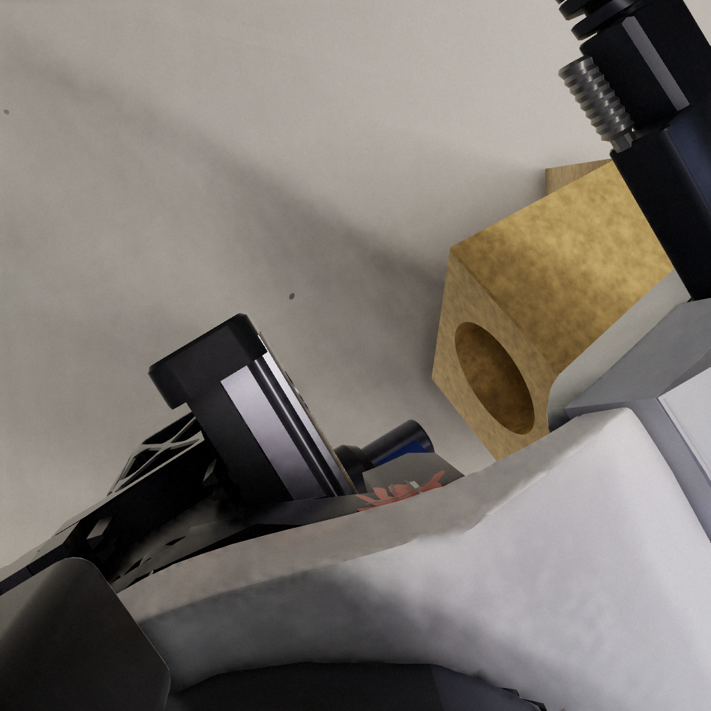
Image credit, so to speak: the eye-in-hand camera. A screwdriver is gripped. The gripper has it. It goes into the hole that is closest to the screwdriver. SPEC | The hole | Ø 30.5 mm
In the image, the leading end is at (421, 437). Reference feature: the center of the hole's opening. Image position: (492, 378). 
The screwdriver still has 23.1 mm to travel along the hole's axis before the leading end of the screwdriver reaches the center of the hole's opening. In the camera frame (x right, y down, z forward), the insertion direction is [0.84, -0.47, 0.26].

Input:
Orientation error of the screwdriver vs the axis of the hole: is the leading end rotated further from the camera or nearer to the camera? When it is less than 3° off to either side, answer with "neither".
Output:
neither
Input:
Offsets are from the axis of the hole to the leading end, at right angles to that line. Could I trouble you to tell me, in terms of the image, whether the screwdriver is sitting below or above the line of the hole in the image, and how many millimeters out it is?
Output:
Below, 3.2 mm
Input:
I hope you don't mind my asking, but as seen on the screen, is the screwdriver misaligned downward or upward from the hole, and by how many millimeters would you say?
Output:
Downward, 3.2 mm
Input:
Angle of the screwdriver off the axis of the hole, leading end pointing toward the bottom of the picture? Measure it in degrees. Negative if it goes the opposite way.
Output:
-1
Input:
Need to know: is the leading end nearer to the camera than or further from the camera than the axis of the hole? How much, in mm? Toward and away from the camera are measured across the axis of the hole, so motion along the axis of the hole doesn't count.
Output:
1.6 mm nearer
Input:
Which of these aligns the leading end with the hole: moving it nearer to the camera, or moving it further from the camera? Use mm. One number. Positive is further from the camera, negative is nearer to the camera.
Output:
1.6
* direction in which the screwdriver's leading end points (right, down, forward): [0.84, -0.48, 0.27]
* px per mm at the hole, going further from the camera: 1.6
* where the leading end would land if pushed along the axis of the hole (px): (502, 388)
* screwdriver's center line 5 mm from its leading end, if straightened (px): (403, 448)
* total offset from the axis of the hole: 3.6 mm
